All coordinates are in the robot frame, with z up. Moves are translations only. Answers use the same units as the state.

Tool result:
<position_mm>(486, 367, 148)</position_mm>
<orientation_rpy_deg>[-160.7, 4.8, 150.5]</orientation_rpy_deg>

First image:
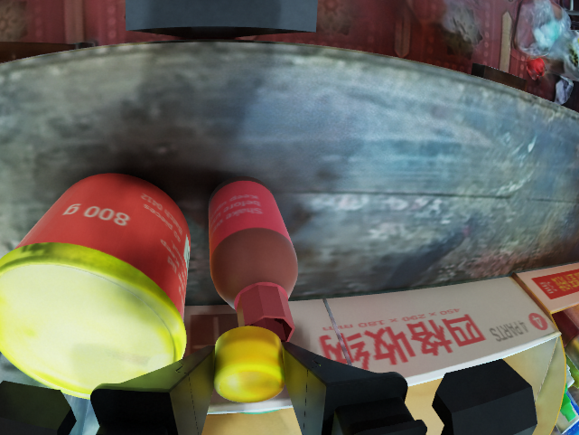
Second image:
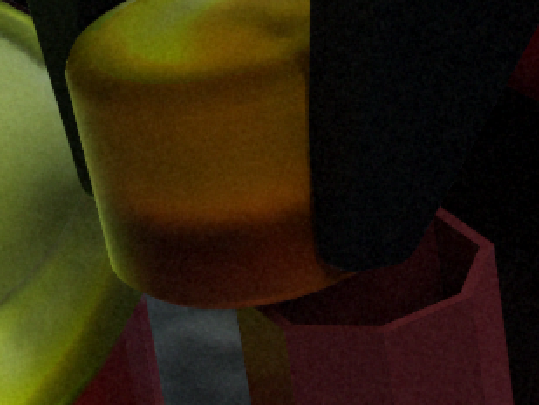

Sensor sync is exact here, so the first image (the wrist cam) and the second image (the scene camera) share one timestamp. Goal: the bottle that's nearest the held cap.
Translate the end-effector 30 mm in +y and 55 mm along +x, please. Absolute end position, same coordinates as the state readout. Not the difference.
(541, 397, 148)
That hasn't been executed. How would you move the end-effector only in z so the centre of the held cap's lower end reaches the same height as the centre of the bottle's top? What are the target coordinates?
(486, 367, 146)
